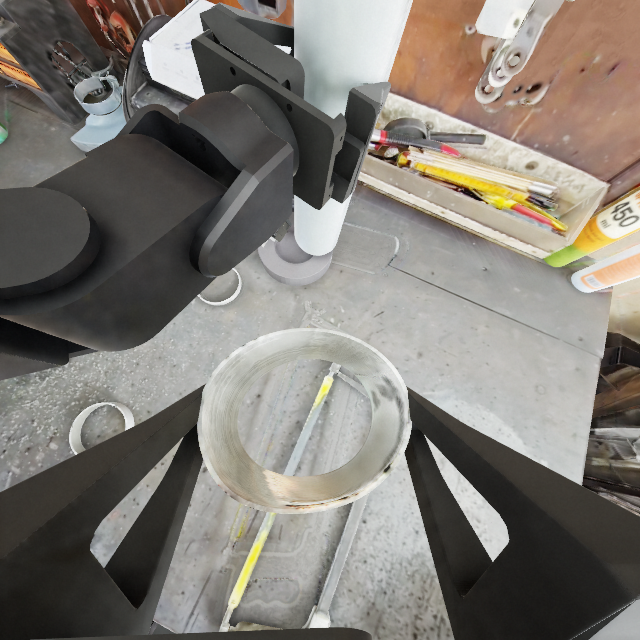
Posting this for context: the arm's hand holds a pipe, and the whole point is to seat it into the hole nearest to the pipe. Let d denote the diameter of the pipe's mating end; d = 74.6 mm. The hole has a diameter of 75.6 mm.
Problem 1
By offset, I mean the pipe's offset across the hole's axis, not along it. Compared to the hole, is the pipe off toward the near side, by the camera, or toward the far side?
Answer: Toward the far side, 11 mm.
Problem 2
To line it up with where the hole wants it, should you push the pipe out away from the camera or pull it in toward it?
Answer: Pull in
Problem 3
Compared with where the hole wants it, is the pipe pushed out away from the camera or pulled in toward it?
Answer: Pushed out
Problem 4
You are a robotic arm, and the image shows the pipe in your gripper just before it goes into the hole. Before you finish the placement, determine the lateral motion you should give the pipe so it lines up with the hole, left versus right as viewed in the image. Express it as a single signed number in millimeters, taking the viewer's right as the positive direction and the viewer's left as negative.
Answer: -35 mm
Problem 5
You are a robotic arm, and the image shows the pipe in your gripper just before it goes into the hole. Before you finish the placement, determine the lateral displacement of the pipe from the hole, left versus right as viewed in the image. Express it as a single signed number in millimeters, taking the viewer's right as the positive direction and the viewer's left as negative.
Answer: +35 mm
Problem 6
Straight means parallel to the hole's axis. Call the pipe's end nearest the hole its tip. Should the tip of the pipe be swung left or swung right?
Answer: It should be swung right.
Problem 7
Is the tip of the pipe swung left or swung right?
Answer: It's swung left.
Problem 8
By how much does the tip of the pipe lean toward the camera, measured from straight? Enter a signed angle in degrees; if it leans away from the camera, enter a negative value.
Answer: -2.4°
